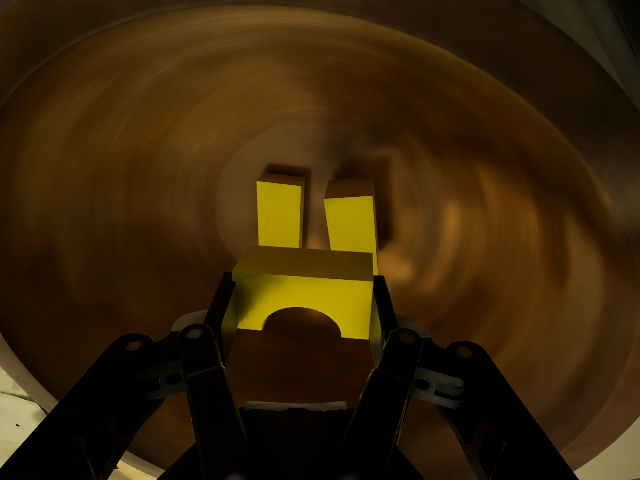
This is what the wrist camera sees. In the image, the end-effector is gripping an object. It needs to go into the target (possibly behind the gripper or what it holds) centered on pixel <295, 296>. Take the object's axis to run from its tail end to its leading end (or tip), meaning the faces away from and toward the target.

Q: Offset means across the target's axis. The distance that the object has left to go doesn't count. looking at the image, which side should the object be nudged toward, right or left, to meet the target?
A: left
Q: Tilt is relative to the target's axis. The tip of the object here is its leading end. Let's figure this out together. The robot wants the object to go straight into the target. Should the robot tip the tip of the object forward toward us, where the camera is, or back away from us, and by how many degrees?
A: Forward toward us, 9.8 degrees.
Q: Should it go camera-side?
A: No.
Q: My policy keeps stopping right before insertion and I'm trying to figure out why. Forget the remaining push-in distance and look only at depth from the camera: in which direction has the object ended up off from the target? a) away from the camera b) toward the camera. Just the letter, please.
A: b
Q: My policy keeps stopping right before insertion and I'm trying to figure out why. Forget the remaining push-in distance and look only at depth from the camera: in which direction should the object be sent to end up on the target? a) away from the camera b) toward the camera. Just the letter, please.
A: a
